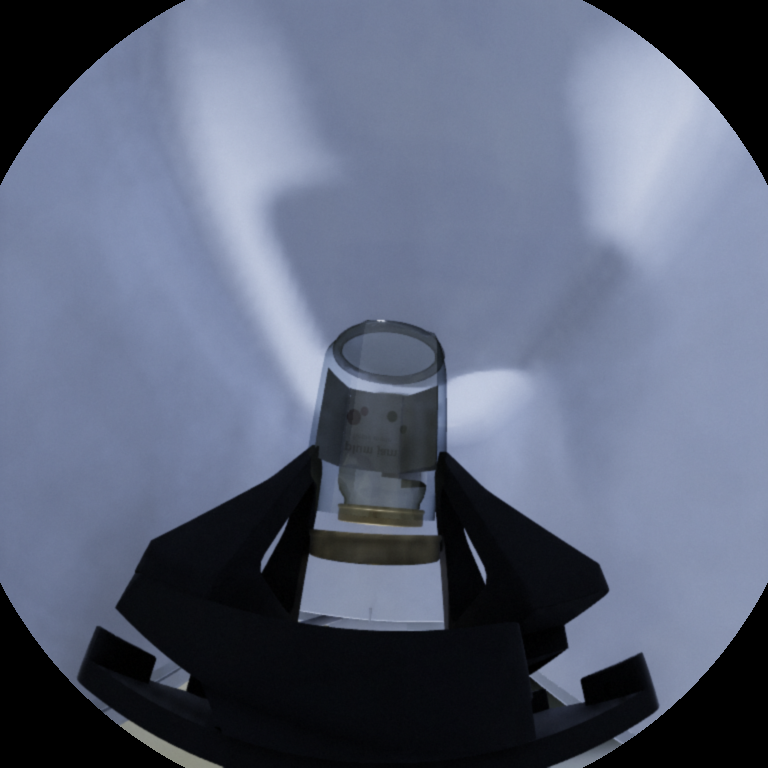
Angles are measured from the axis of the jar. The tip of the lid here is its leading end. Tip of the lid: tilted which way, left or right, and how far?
2.0° to the left
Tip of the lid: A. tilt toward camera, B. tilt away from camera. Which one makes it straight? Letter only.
A
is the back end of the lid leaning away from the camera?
no
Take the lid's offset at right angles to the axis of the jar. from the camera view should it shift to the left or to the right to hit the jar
to the left
